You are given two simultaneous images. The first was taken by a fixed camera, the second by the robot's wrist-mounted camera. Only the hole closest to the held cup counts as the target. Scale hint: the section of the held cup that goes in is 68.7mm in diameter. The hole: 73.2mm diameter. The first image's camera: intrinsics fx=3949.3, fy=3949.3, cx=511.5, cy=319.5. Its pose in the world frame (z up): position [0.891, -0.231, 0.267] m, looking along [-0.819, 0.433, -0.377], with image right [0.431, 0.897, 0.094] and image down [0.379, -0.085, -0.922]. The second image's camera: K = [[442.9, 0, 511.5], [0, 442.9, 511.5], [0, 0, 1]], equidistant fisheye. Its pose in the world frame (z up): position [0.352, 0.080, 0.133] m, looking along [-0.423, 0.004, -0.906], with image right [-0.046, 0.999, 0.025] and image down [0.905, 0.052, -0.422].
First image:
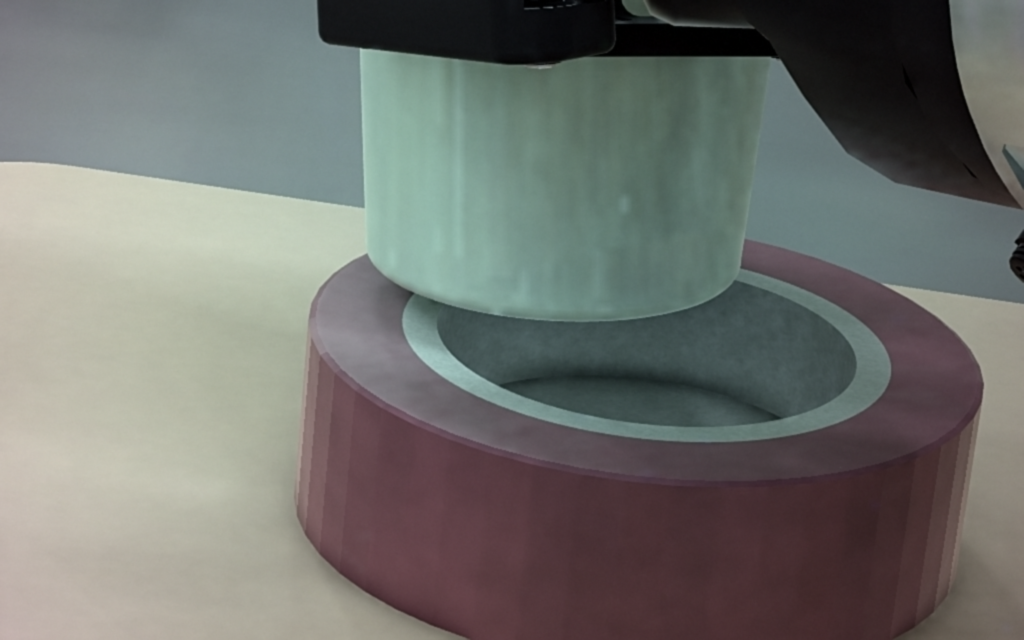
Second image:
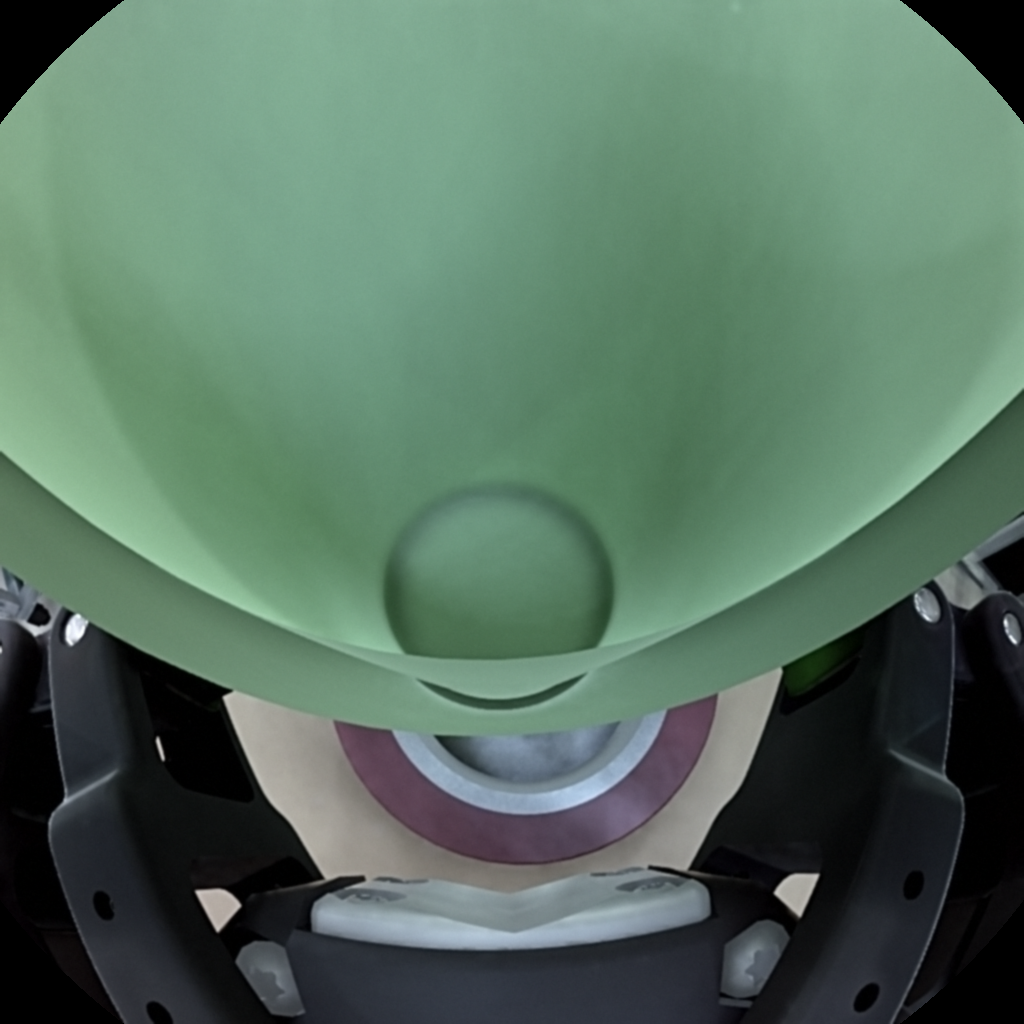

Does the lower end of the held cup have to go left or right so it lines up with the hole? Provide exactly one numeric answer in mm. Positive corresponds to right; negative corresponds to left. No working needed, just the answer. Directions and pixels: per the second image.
8.4
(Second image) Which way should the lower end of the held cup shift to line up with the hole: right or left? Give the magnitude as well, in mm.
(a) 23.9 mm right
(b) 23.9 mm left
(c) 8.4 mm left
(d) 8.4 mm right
d
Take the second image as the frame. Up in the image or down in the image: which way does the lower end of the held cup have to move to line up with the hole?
down
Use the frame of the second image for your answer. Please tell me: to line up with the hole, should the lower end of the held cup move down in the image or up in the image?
down
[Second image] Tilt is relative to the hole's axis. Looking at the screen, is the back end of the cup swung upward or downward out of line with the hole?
upward
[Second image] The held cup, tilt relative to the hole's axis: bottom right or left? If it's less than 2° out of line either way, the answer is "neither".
neither
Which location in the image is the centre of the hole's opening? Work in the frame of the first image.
(646, 340)
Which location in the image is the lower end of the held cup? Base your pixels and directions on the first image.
(552, 264)
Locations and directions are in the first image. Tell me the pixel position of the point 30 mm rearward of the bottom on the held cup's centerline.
(562, 100)
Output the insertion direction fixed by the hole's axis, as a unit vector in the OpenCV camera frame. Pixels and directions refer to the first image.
[-0.09, 0.92, 0.38]
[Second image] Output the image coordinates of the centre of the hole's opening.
(528, 666)
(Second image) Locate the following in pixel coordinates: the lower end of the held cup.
(498, 590)
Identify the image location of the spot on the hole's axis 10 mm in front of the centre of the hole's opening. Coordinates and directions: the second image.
(530, 663)
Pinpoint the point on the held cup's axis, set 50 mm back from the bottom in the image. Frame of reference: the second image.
(495, 497)
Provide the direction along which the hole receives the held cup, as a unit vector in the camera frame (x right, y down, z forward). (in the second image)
[-0.03, 0.42, 0.91]
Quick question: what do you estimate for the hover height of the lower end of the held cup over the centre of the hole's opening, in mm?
6.9 mm
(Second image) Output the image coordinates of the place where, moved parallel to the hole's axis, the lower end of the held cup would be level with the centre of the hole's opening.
(498, 596)
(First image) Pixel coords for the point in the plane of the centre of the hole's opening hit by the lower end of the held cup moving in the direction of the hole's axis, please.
(548, 301)
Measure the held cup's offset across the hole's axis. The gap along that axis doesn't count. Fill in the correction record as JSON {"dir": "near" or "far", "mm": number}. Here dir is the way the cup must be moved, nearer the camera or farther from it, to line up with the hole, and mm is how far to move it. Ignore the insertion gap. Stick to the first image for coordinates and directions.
{"dir": "near", "mm": 12.9}
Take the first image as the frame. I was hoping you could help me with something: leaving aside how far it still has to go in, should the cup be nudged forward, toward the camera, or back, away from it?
forward
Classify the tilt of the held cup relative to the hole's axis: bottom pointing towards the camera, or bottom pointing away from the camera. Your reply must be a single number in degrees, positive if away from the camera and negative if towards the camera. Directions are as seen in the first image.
-3
